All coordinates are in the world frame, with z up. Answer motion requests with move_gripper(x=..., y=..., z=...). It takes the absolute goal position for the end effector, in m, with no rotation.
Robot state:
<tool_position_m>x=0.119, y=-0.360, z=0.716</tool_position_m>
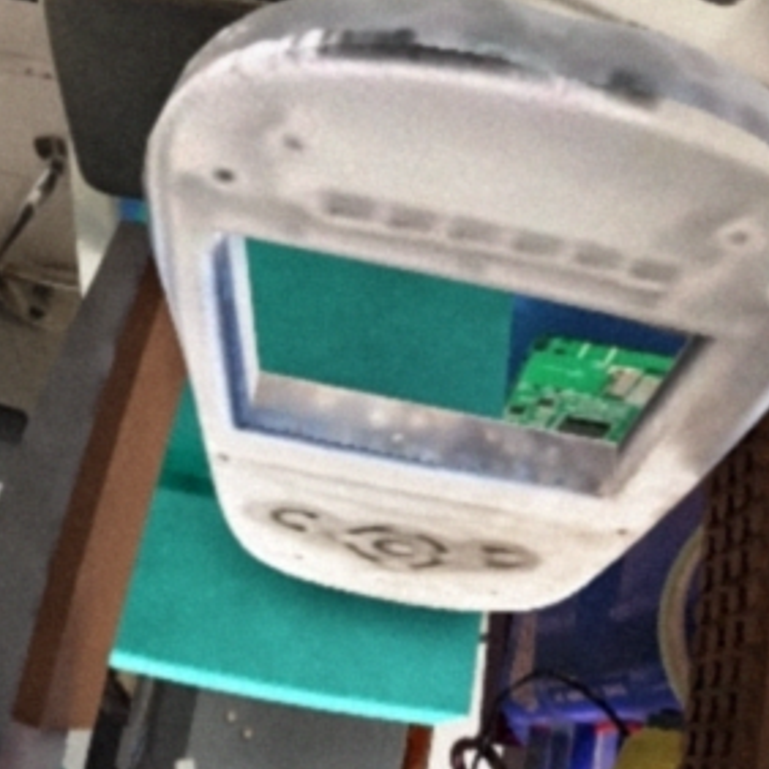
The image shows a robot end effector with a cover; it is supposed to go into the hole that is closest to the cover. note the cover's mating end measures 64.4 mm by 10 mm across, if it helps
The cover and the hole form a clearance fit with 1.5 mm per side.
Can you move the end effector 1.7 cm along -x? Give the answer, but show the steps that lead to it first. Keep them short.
Now at x=0.119, y=-0.360, z=0.716
Move by x=-0.017, y=0.000, z=0.000
x: 0.119 - 0.017 = 0.102
y: -0.360 + 0.000 = -0.360
z: 0.716 + 0.000 = 0.716
So: move_gripper(x=0.102, y=-0.360, z=0.716)
